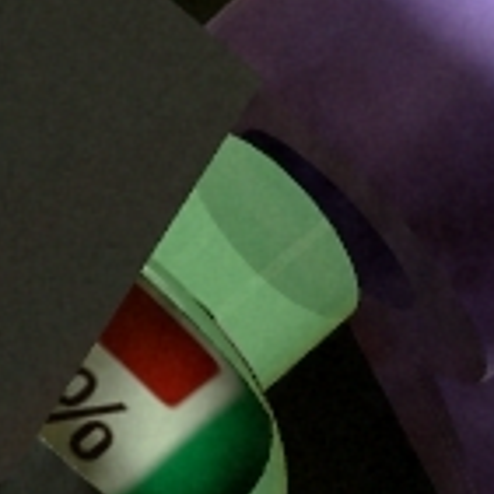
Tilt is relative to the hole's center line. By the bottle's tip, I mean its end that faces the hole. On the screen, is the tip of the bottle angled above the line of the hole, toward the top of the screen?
No
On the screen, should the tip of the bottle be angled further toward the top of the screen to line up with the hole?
Yes
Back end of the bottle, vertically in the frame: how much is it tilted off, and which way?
2°, up
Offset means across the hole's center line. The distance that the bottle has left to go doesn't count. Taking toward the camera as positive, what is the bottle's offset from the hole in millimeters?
3.3 mm
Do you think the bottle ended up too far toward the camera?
Yes
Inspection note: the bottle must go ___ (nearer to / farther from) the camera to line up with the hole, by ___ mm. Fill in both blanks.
Farther from, 3.3 mm
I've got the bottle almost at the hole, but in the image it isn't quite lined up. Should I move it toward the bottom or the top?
bottom
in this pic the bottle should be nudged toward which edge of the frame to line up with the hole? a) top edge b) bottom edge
b
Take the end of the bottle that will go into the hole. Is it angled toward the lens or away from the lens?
Away from the lens
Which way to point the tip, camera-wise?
Toward the camera.
